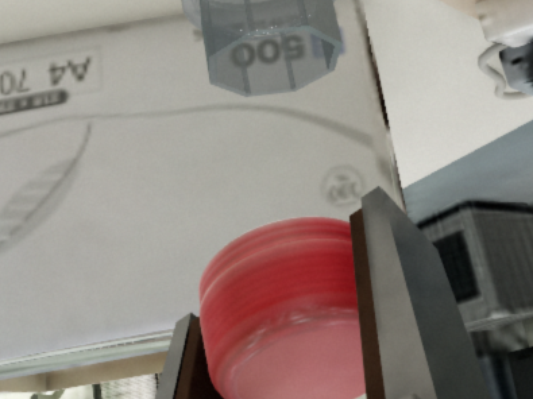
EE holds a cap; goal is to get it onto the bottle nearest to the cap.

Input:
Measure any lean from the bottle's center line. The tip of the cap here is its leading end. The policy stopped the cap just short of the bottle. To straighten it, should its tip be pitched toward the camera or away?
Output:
Its tip should be pitched toward the camera.

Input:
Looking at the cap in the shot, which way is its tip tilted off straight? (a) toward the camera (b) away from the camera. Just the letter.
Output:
b

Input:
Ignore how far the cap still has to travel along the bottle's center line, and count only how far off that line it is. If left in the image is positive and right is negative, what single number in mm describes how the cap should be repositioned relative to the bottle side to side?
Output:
-3.9 mm

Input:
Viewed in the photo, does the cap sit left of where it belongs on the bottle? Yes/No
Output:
Yes

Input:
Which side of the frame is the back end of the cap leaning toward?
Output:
Right

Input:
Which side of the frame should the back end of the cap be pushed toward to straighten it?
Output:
Left
